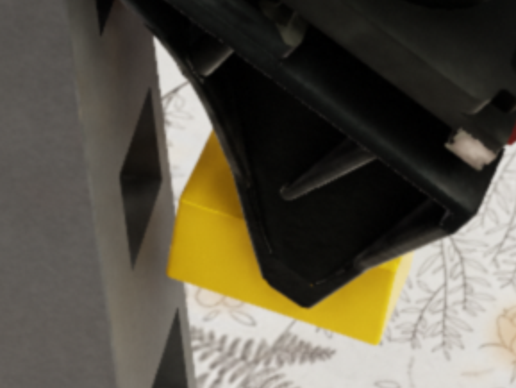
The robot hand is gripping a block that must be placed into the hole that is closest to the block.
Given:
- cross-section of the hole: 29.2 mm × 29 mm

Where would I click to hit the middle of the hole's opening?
(141, 178)

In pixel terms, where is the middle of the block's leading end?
(189, 199)

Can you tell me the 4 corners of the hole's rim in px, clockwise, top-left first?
(150, 84), (162, 180), (132, 272), (119, 175)

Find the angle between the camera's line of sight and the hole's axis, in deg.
77°

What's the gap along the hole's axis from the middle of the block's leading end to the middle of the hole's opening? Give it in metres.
0.0097 m

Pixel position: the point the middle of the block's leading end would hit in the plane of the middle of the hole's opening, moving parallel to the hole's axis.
(146, 195)

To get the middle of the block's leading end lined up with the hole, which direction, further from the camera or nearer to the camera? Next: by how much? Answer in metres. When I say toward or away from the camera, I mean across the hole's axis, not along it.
Nearer, 0.0066 m

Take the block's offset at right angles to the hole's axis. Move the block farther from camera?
No

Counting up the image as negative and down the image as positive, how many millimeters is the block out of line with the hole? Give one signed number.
+3.6 mm

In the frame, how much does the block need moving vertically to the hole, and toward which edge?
3.6 mm, toward the top edge

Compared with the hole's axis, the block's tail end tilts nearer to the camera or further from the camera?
Further

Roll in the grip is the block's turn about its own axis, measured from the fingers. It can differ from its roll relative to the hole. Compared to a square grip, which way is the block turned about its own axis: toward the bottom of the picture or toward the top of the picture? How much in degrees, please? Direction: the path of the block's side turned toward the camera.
Up, 1°

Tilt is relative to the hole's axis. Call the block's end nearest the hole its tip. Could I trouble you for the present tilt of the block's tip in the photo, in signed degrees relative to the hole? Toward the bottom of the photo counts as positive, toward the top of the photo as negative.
-13°

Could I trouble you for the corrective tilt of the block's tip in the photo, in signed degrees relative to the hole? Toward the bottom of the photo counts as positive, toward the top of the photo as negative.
+13°
